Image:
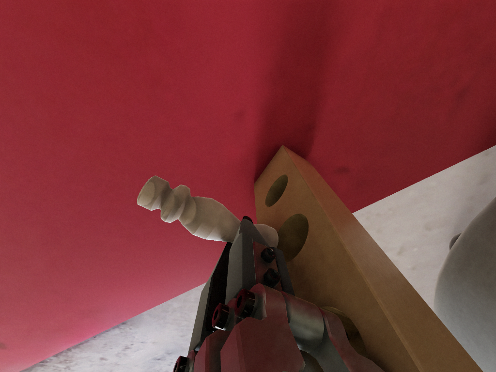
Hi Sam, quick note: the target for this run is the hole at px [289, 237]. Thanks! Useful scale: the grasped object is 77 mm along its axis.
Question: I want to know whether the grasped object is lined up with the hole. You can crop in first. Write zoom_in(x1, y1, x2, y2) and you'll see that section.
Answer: zoom_in(130, 140, 340, 350)
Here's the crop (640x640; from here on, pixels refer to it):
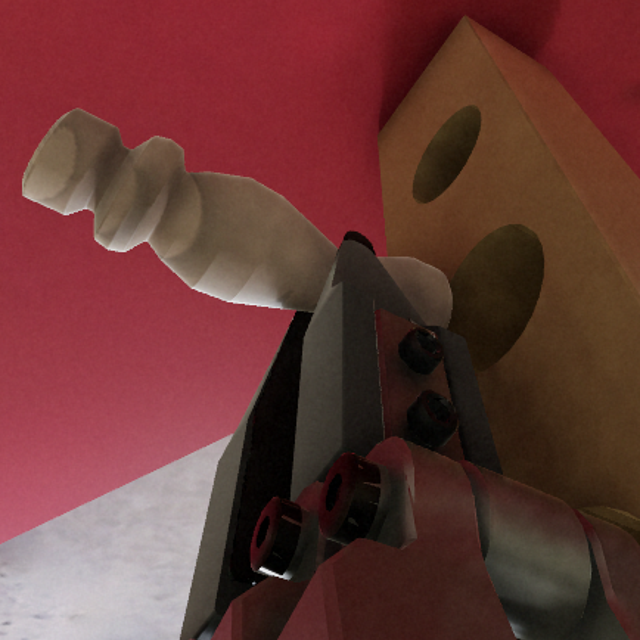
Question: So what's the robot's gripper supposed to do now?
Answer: Shift the grasped object 10.3 mm toward the top of the picture and 15.3 mm toward the viewer. Then guide it straight in.
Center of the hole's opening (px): [486, 296]
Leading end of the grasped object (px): [421, 326]
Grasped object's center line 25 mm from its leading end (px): [313, 272]
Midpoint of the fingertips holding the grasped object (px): [337, 265]
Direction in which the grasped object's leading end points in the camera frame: [0.84, 0.49, 0.25]
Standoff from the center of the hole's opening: 1.1 mm
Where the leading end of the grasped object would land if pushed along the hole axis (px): [426, 329]
